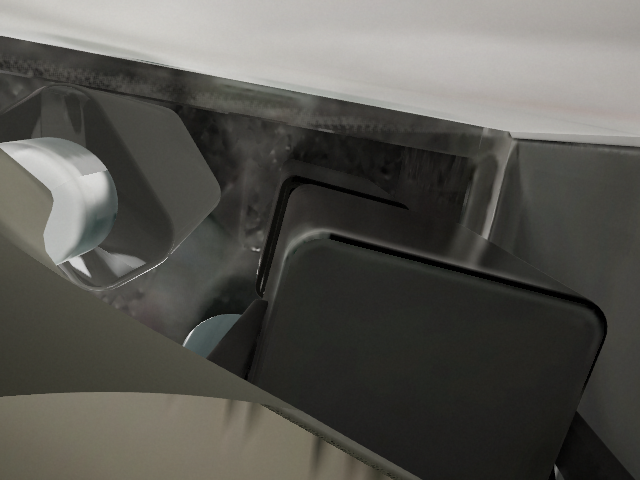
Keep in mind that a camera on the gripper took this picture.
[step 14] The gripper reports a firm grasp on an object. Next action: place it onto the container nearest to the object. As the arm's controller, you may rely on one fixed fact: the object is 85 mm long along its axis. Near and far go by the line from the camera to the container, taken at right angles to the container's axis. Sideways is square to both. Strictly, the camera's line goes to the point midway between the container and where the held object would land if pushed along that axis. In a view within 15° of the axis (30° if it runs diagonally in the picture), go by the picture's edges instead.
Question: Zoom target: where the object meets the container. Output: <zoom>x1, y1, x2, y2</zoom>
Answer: <zoom>150, 80, 540, 470</zoom>
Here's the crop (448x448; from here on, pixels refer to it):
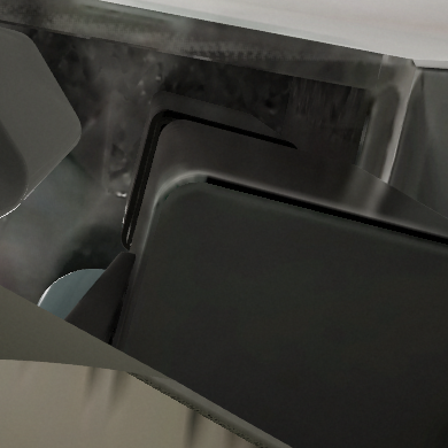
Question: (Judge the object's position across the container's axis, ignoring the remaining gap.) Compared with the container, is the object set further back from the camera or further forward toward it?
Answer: Further forward
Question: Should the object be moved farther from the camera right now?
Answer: Yes
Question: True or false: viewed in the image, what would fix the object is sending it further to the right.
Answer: False
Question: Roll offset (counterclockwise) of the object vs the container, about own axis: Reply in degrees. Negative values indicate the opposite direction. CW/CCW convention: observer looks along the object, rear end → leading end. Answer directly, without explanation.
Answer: +1
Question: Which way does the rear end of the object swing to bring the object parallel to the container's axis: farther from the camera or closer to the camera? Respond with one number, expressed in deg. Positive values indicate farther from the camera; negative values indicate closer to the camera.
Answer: +1
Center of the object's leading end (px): (241,241)
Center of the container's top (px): (211,203)
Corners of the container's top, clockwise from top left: (161,116), (299,154), (257,283), (124,251)
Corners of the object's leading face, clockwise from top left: (165,113), (373,169), (310,355), (113,310)
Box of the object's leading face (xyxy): [113, 113, 373, 355]
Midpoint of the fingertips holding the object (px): (282,312)
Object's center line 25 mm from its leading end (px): (252,268)
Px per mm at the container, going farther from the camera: 2.3
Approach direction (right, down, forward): [-0.06, -0.22, 0.97]
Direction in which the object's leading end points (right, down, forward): [-0.05, -0.21, 0.98]
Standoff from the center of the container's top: 64.1 mm
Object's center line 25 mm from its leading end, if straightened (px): (254,269)
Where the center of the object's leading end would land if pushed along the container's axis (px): (220,193)
